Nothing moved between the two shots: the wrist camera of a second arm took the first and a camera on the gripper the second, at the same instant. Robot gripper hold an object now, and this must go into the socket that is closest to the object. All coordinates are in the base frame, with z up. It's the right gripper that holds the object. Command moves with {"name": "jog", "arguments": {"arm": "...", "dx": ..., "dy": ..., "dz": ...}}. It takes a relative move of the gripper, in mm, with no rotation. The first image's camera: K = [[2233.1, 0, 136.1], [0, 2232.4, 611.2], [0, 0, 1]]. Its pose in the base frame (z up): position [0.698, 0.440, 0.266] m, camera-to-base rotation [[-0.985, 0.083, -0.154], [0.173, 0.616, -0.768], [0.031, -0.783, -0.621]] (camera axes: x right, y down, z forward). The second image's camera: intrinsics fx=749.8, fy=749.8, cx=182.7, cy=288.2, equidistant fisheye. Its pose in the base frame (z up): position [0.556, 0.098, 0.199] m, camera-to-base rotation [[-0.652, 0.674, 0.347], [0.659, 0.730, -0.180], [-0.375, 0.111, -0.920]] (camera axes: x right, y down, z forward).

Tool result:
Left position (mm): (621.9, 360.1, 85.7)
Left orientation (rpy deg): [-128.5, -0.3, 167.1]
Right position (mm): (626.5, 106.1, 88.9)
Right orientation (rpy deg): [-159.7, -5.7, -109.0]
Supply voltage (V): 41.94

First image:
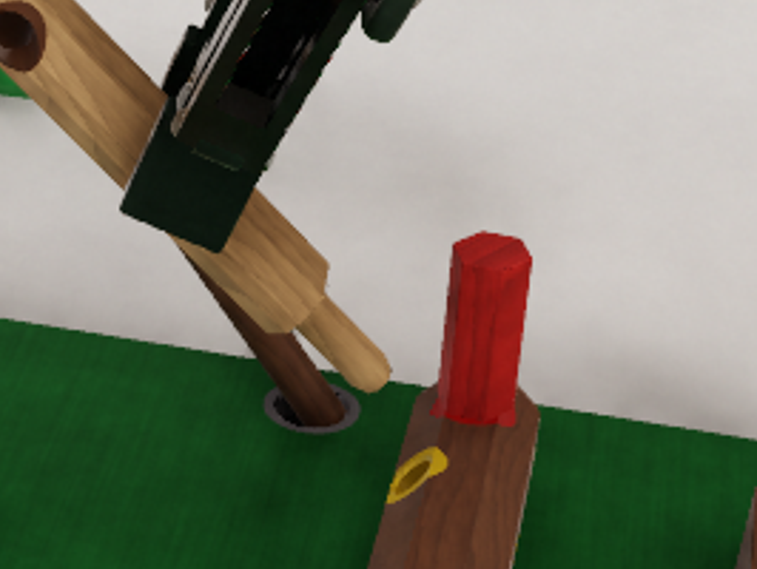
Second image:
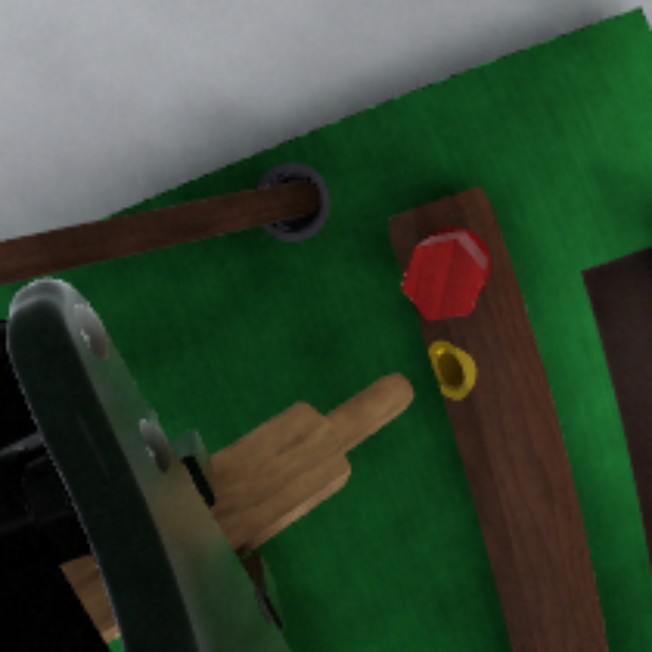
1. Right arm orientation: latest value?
[-159.7, -5.7, -109.0]
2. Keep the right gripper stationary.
{"name": "jog", "arguments": {"arm": "right", "dx": 0.0, "dy": 0.0, "dz": 0.0}}
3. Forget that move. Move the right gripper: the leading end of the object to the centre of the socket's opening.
{"name": "jog", "arguments": {"arm": "right", "dx": -6.1, "dy": 6.1, "dz": -17.0}}
